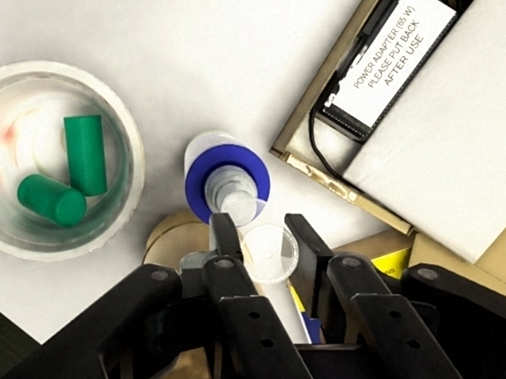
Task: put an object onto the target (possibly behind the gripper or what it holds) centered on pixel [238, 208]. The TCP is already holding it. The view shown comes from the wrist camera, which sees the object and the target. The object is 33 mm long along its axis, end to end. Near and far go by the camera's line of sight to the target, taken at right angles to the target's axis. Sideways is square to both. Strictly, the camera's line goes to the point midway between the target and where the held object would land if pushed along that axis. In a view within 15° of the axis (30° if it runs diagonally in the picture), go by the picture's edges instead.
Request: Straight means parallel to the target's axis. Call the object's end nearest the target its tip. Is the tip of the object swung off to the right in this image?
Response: No.
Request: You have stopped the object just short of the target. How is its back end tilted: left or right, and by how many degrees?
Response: Right, 3°
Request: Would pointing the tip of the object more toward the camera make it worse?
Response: No
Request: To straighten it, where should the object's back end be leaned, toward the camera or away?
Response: It should be leaned away from the camera.
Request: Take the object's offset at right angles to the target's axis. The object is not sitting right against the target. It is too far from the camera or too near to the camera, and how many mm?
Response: Too far from the camera, by 2.0 mm.
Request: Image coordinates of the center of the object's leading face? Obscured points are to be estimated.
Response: (249, 231)
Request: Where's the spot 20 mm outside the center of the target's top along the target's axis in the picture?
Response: (243, 219)
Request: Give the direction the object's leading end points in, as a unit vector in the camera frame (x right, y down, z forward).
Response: [-0.02, -0.10, 0.99]
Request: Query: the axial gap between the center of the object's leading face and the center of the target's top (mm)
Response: 31.6 mm
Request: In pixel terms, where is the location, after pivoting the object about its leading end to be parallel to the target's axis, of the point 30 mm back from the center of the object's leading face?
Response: (262, 256)
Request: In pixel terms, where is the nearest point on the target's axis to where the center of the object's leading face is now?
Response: (247, 227)
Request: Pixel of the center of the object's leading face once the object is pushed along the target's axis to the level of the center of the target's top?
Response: (240, 212)
